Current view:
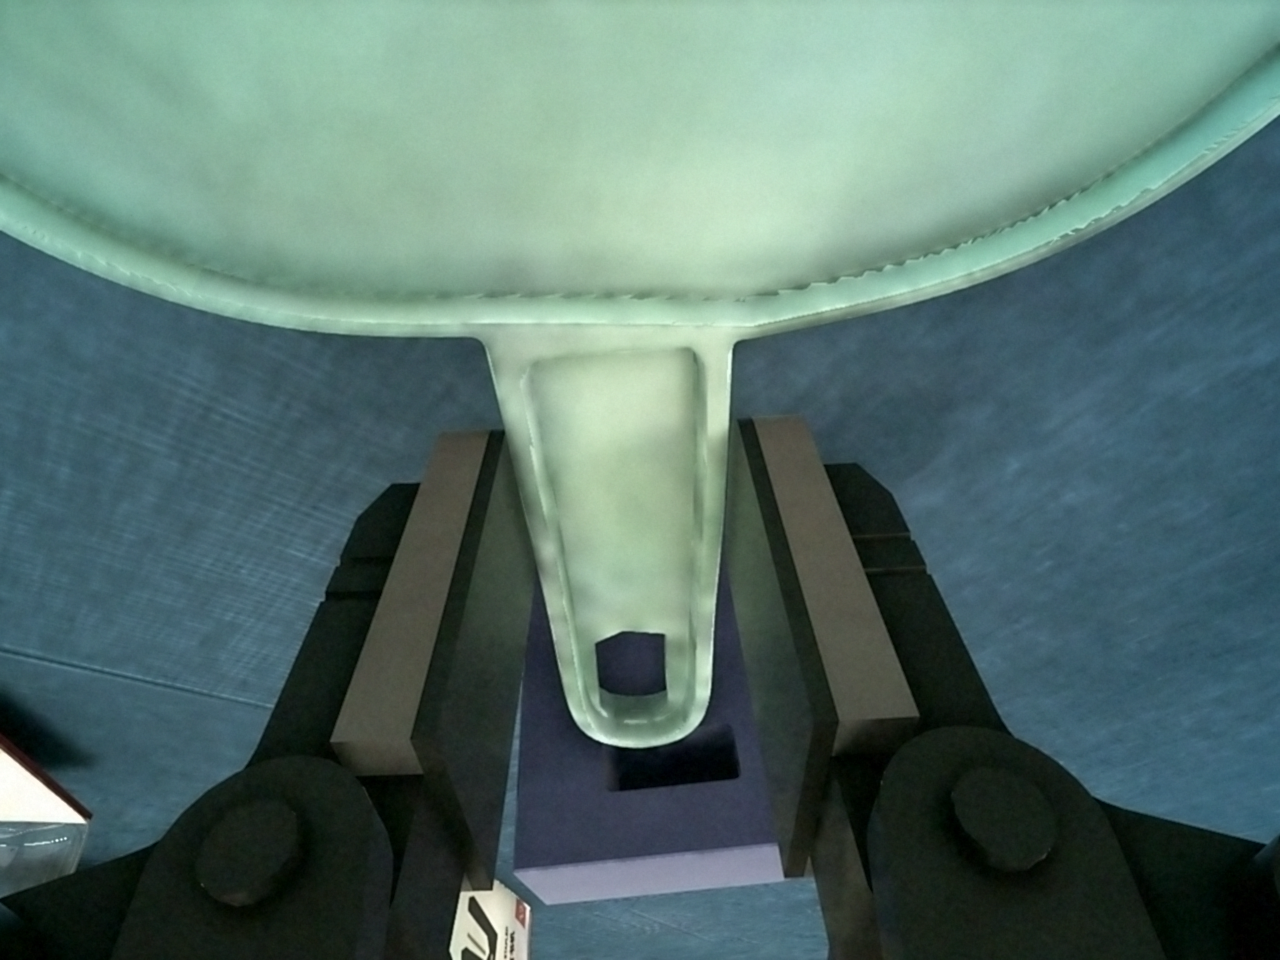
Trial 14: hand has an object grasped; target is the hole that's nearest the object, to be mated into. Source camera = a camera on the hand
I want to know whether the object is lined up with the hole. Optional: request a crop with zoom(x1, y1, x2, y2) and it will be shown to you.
zoom(400, 370, 880, 850)
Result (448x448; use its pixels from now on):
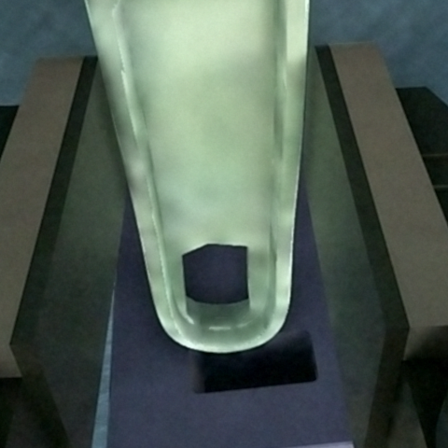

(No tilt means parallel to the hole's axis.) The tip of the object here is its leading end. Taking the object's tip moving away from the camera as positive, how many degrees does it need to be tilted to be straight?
3°

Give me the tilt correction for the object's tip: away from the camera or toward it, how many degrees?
Away from the camera, 3°

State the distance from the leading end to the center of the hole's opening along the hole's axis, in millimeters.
2 mm

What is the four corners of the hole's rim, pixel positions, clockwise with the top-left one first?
(188, 343), (311, 329), (318, 381), (190, 395)

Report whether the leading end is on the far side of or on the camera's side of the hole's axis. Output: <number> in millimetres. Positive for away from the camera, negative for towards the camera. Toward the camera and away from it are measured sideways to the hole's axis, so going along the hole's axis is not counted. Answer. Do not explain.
6

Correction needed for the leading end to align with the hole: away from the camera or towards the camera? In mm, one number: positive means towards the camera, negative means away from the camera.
6

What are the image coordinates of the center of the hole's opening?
(251, 361)

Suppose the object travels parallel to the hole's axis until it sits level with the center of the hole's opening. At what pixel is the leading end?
(226, 337)

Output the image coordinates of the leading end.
(224, 332)

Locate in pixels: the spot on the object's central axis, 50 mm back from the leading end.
(207, 141)

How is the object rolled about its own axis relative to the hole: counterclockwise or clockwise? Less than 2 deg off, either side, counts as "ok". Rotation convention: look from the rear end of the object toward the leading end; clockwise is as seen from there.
ok

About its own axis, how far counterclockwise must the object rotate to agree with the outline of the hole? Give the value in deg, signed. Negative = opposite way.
2

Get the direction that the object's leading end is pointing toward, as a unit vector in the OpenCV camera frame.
[0.05, 0.72, 0.70]
